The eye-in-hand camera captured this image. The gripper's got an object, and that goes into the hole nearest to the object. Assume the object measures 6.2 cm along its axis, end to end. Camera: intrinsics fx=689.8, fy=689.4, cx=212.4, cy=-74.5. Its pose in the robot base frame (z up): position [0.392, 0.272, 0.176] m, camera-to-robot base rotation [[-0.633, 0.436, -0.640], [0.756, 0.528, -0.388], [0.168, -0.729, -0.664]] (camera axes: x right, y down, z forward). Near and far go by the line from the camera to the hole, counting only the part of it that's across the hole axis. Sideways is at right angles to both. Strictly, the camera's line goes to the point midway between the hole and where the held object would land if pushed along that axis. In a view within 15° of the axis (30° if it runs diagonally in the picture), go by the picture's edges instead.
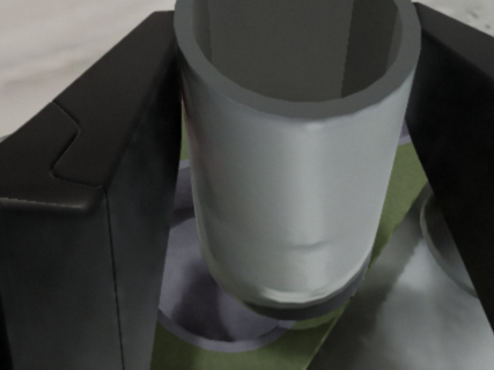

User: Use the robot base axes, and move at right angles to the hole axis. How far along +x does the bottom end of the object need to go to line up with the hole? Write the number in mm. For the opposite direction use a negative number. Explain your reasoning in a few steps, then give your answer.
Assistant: Move right ≈ -9.8 mm, along [-0.22, 0.98, 0.00]
Move to the far side ≈ -5.4 mm, along [-0.98, -0.22, 0.00]
x: -9.8 × -0.22 + -5.4 × -0.98 = 7.4 mm
Answer: 7.4
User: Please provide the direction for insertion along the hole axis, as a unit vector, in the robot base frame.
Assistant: [0.00, 0.00, -1.00]
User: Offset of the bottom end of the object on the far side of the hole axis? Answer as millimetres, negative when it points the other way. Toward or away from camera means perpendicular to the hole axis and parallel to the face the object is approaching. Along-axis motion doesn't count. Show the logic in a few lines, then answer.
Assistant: Lower end at (282, 230), hole at (220, 244)
Gap along the axis ≈ 8.1 mm
Pushed straight in, it lands at (273, 247)
Its miss has a component of 25.3 px to the far side
Scale that way ≈ 4.72 px/mm
Offset = 25.3 / 4.72 = 5.4 mm
Answer: 5.4
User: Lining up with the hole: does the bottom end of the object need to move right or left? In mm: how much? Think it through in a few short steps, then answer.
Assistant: Lower end at (282, 230), hole at (220, 244)
Gap along the axis ≈ 8.1 mm
Pushed straight in, it lands at (273, 247)
Its miss has a component of 49.5 px right
Scale that way ≈ 5.06 px/mm
Offset = 49.5 / 5.06 = 9.8 mm
Answer: Left, 9.8 mm
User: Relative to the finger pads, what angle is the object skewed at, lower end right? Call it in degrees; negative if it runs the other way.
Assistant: 2
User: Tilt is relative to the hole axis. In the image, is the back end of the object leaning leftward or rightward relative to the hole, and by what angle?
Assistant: Leftward, 12°
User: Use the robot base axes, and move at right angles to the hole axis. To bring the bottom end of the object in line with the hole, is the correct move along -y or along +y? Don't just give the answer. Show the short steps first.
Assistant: Move right ≈ -9.8 mm, along [-0.22, 0.98, 0.00]
Move to the far side ≈ -5.4 mm, along [-0.98, -0.22, 0.00]
y: -9.8 × 0.98 + -5.4 × -0.22 = -8.4 mm
Answer: -y
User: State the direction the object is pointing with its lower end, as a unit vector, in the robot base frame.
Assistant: [-0.11, 0.18, -0.98]
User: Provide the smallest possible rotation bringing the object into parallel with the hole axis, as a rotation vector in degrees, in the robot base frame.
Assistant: [-10, -6, 0]
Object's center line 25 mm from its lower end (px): (286, 161)
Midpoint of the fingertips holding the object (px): (271, 38)
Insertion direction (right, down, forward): [-0.17, 0.73, 0.66]
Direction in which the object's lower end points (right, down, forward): [0.04, 0.76, 0.65]
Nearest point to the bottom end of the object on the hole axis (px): (227, 227)
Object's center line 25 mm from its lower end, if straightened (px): (316, 167)
